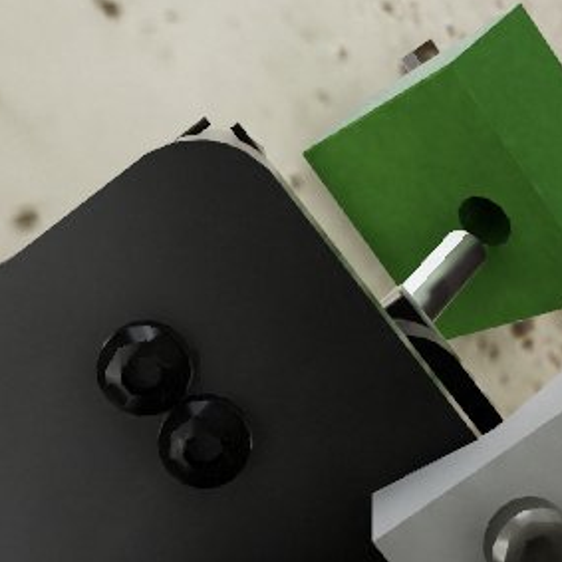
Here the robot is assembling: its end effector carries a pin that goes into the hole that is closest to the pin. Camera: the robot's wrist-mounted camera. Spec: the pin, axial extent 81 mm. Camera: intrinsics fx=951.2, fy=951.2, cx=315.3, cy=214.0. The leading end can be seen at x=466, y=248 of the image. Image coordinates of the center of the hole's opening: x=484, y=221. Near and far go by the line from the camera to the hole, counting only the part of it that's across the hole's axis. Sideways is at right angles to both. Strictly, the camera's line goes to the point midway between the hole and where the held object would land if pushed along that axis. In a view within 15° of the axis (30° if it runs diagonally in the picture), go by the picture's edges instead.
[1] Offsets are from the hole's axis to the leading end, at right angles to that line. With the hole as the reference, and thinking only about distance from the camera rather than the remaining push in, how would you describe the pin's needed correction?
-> Closer to the camera
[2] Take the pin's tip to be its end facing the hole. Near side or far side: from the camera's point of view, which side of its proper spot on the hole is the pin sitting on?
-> Far side
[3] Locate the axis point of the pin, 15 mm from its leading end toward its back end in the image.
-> x=427, y=292
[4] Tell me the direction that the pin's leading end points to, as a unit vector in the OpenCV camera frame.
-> [0.60, -0.56, 0.57]
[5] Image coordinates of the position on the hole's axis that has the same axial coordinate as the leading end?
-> x=480, y=225
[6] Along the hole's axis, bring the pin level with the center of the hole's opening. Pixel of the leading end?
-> x=470, y=244
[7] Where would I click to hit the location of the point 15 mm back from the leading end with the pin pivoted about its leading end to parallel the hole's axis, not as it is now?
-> x=429, y=290
